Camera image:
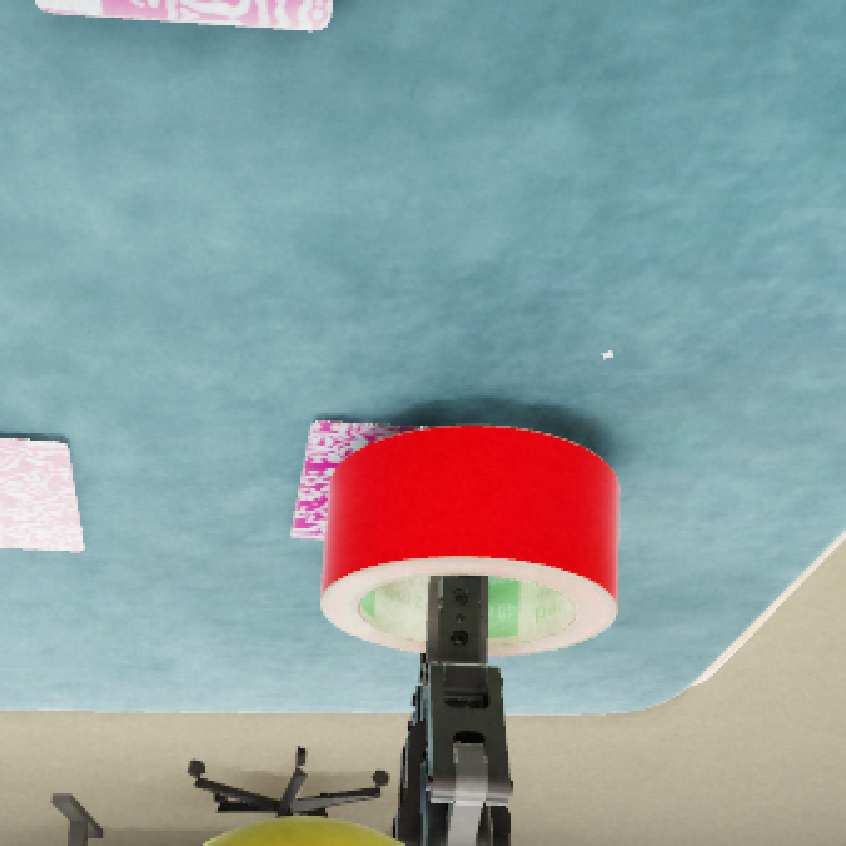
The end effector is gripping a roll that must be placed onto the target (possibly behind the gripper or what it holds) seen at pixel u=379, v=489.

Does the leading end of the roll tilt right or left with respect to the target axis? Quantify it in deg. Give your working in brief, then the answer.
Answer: Leading end at (471, 492)
30 mm back along its center line: (467, 572)
If it were straight, that would be at (473, 571)
The difference has a component of 6.0 px left
At about 2.93 px/mm, that's 6.0 / 2.93 = 2.0 mm
Its back end leans asin(2.0 / 30) = 4° that way, so its leading end points right
=> 4 deg right

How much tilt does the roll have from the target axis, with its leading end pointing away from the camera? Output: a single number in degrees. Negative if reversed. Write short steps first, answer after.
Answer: If it were straight, the roll would be seen about 62° from end-on
It's seen about 65° from end-on
Its back end leans 65 - 62 = 3° away from the camera, so its leading end points towards the camera
=> -3

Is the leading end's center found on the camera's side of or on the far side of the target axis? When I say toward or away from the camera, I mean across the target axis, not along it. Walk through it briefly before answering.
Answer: Leading end at (471, 492), target at (379, 489)
Gap along the axis ≈ 7.0 mm
Pushed straight on, it lands at (470, 474)
Its miss has a component of 10.1 px towards the camera
Scale that way ≈ 1.34 px/mm
Offset = 10.1 / 1.34 = 7.5 mm
=> Camera's side

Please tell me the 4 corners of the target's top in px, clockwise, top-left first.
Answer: (312, 421), (485, 430), (434, 544), (292, 538)
